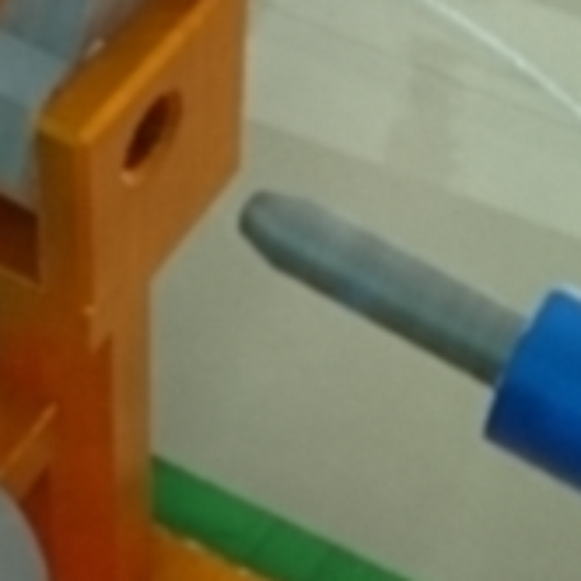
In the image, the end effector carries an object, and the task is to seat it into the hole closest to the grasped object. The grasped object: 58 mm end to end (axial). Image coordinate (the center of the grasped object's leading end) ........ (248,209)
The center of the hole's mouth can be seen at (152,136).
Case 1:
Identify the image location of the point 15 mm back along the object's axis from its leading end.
(414,299)
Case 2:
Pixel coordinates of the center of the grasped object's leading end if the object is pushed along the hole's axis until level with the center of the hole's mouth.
(149,163)
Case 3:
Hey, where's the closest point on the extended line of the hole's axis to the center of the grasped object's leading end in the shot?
(252,182)
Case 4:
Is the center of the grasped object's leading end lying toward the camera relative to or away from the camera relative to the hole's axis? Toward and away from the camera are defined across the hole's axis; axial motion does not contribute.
Away
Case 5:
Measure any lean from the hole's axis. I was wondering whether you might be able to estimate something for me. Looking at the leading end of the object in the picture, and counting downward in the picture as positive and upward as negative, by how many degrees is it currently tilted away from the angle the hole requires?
-3°
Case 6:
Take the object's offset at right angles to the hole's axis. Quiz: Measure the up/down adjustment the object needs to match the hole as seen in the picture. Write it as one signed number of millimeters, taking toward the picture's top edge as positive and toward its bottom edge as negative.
+2 mm
